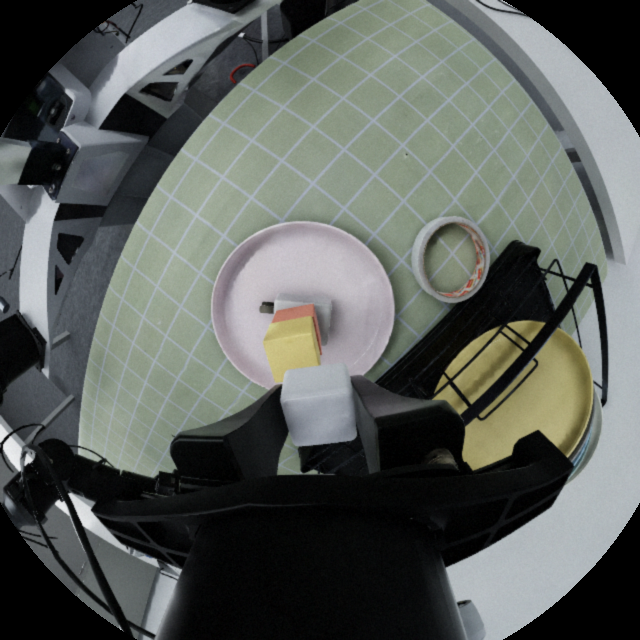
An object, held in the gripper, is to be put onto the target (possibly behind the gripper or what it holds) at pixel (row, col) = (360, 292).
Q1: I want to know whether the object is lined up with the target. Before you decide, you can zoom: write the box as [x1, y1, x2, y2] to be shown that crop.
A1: [240, 300, 420, 480]
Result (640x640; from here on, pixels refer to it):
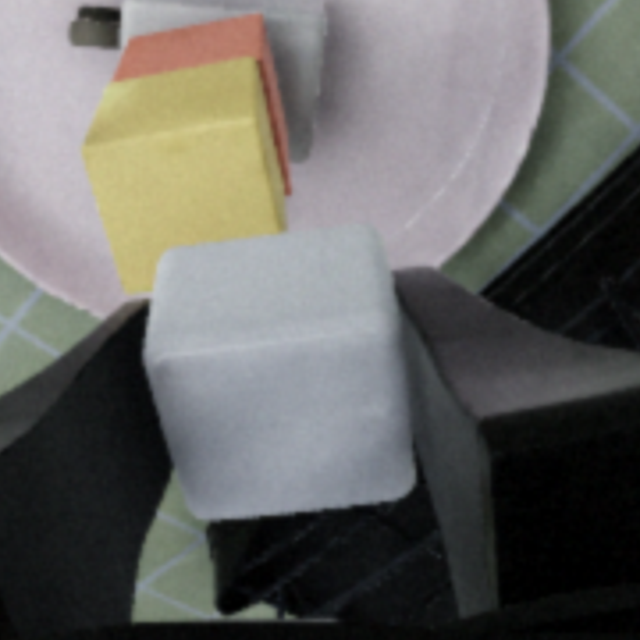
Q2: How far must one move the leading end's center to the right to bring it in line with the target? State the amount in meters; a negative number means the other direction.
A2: -0.0172
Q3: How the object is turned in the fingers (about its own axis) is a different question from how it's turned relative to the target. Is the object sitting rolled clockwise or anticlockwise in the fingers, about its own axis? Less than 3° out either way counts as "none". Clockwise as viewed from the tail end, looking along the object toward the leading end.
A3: none
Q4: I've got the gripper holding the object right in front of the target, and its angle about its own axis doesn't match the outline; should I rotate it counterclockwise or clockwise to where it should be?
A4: Rotate it 3° counterclockwise.
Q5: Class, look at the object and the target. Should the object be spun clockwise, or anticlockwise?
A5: anticlockwise
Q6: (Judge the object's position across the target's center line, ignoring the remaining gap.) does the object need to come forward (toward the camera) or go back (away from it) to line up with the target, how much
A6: back, 1.4 mm
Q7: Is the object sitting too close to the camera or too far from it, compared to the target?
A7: Too close
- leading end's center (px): [282, 319]
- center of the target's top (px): [186, 213]
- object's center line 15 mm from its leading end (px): [285, 381]
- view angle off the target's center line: 30°
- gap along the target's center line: 0.0350 m
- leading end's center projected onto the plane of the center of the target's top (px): [277, 211]
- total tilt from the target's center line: 1°
